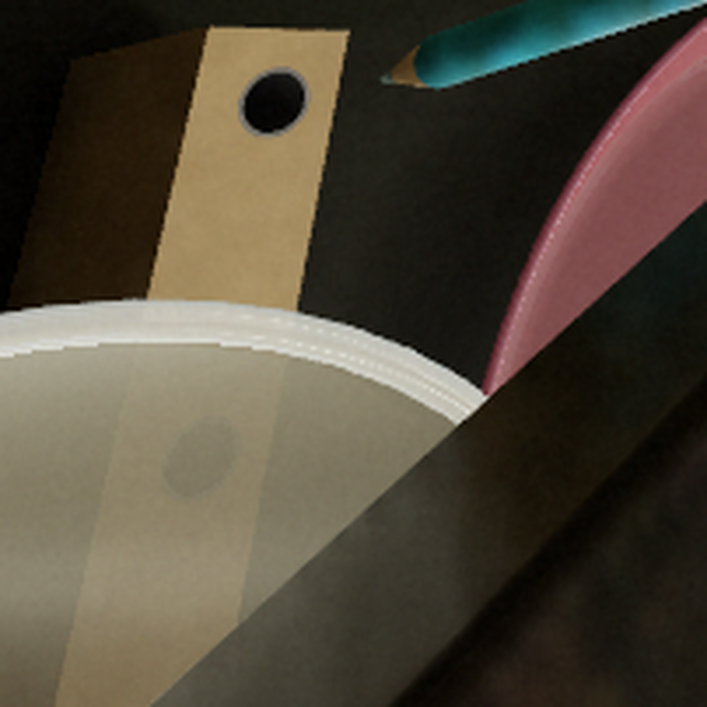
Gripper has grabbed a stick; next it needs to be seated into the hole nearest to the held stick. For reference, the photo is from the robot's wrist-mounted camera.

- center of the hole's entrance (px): (274, 102)
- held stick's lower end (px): (383, 79)
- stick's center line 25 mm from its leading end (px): (484, 45)
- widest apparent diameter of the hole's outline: 67 px
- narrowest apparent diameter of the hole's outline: 54 px
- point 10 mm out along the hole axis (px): (308, 96)
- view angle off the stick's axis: 28°
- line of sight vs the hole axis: 23°
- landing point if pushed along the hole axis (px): (314, 92)
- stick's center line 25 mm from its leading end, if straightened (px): (480, 61)
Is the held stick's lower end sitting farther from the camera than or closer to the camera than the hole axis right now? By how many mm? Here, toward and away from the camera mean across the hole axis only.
5.3 mm farther
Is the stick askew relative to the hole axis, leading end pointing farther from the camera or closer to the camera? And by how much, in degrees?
1° closer
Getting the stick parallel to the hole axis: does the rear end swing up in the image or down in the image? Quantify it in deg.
4° down
